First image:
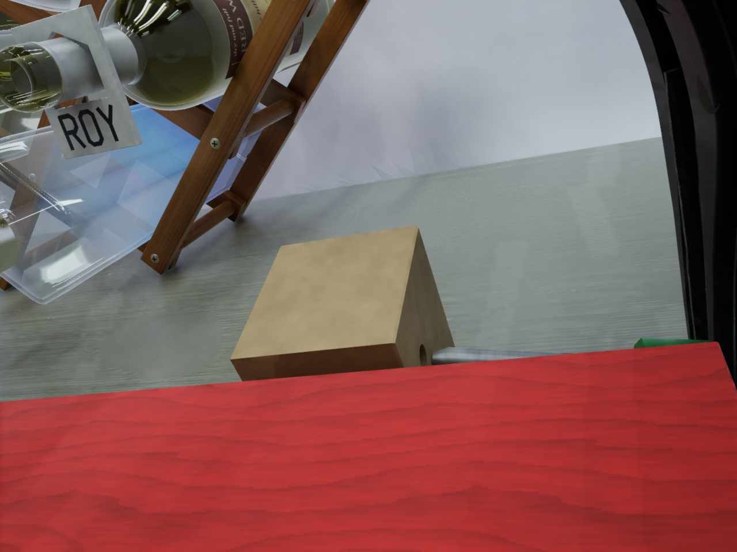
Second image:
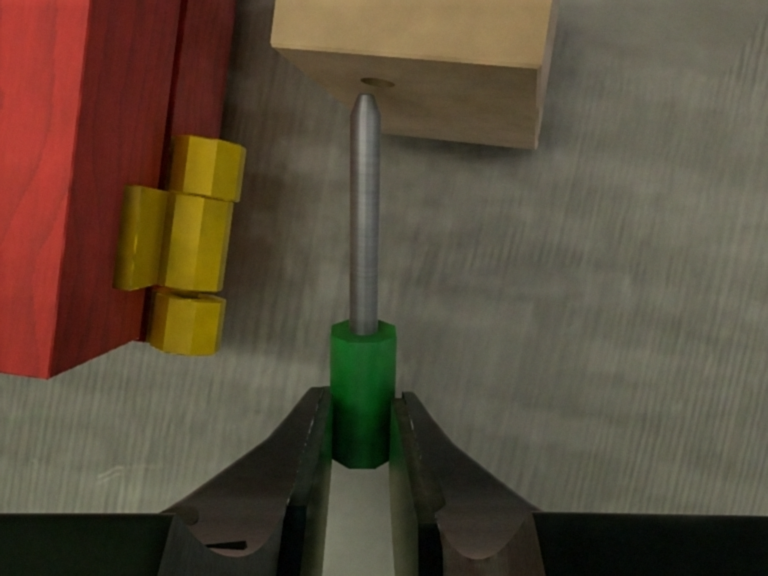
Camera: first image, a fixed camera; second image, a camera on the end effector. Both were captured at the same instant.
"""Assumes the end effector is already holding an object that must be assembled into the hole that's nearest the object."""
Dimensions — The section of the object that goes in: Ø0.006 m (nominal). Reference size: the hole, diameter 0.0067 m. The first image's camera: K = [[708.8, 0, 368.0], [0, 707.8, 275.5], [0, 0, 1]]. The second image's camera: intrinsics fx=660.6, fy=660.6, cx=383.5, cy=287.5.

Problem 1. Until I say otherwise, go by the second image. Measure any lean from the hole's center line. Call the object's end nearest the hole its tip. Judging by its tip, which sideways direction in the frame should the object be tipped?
Right
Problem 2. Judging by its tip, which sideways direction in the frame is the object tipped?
Left
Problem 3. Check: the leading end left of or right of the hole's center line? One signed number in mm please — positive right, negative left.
-2
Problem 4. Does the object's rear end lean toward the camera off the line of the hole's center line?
no
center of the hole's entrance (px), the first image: (423, 357)
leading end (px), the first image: (431, 358)
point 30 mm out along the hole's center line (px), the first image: (549, 346)
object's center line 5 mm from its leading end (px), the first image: (452, 359)
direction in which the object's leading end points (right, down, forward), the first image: [-0.99, -0.04, 0.11]
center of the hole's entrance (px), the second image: (377, 82)
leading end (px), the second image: (365, 93)
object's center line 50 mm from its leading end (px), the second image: (363, 337)
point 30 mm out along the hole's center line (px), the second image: (356, 239)
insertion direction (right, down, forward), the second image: [0.14, -0.99, -0.08]
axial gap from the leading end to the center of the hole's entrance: 2 mm
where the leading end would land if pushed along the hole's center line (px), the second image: (367, 80)
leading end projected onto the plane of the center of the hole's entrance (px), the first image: (421, 359)
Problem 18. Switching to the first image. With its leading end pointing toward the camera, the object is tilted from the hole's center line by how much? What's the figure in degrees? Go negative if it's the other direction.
+13
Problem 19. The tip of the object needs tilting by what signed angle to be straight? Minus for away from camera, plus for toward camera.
-13°
